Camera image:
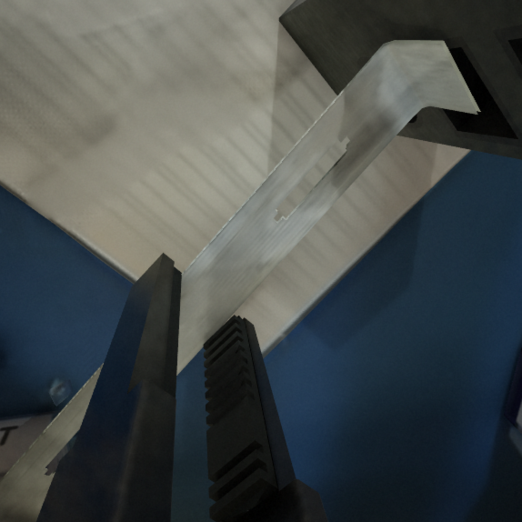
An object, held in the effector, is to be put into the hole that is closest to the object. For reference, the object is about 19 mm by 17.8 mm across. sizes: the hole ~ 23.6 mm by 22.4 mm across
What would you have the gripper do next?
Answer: Tilt the object's back end 4 degrees up in the image and 3 degrees away from the camera, pivoting on its leading end. Turn it 12 degrees counterclockwise, as seen from its back end. Move the object 7.1 mm down in the image and 2.0 mm away from the camera. Then slide it straight in.
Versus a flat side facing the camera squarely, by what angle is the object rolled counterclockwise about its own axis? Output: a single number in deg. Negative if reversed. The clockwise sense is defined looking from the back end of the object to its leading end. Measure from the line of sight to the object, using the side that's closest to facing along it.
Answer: -34
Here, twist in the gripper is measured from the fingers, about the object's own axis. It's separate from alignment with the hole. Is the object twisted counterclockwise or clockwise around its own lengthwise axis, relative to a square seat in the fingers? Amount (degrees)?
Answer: 12 degrees clockwise
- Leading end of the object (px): x=432, y=75
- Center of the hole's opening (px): x=459, y=94
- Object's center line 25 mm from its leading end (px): x=352, y=163
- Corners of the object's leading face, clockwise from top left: x=386, y=40, x=443, y=40, x=480, y=111, x=424, y=102
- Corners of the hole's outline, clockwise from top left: x=405, y=55, x=461, y=47, x=518, y=139, x=457, y=130
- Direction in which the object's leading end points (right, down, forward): [0.66, -0.74, -0.14]
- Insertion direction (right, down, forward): [0.71, -0.67, -0.20]
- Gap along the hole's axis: 1.9 mm
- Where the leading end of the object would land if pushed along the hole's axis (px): x=439, y=68
